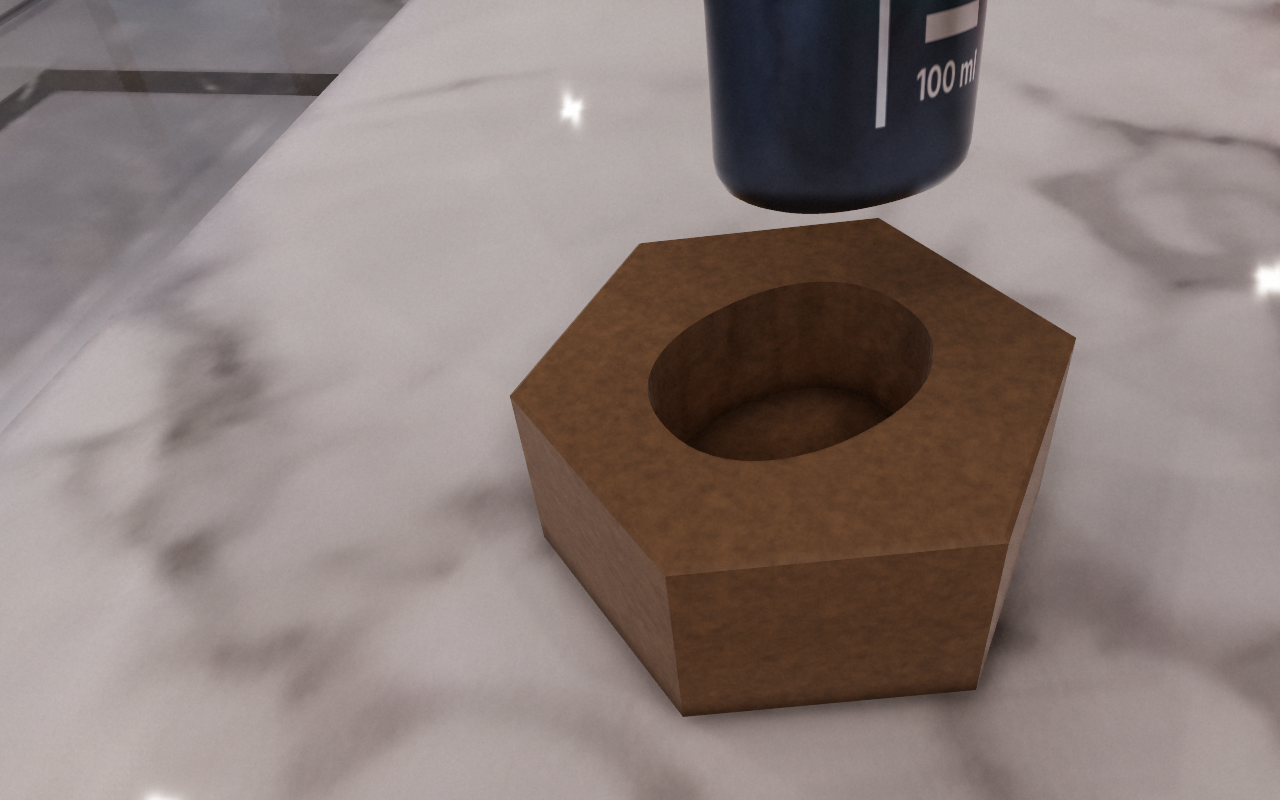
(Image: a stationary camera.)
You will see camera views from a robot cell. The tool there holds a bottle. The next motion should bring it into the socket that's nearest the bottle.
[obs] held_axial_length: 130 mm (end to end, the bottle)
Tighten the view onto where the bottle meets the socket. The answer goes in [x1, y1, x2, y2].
[500, 10, 1110, 620]
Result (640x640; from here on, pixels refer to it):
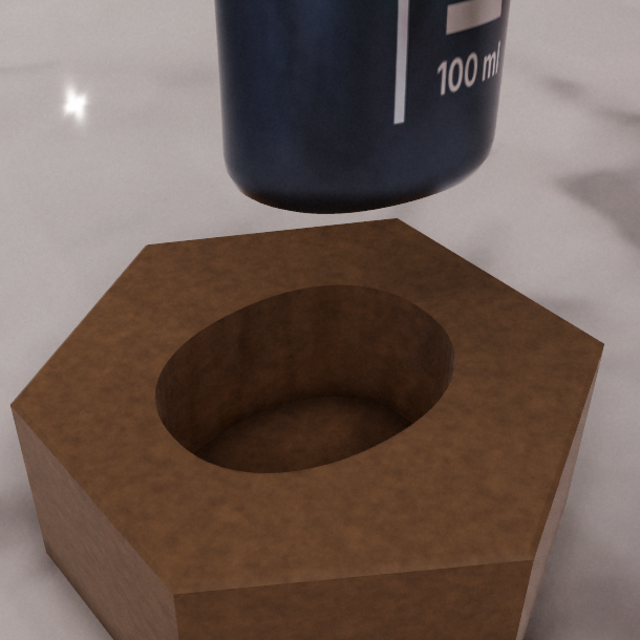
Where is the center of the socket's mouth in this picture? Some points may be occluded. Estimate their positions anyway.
(304, 371)
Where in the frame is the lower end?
(356, 175)
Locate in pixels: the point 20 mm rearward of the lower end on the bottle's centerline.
(365, 23)
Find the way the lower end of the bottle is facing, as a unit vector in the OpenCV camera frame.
[0.05, 0.84, 0.53]
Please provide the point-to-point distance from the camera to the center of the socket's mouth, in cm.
15.1 cm
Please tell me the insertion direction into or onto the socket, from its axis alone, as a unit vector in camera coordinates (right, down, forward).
[0.10, 0.73, 0.67]
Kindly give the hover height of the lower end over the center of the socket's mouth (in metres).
0.020 m
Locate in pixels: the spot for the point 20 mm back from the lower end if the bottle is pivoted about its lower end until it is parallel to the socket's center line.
(362, 33)
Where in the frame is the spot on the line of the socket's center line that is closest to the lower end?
(305, 250)
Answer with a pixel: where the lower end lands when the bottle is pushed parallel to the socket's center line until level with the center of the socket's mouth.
(352, 294)
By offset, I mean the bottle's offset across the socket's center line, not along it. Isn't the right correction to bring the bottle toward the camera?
Yes
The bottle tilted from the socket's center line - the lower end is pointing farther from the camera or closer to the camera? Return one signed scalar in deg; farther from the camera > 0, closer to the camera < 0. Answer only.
-11
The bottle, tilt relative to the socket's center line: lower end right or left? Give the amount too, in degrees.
left, 1°
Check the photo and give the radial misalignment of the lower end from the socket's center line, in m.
0.019 m
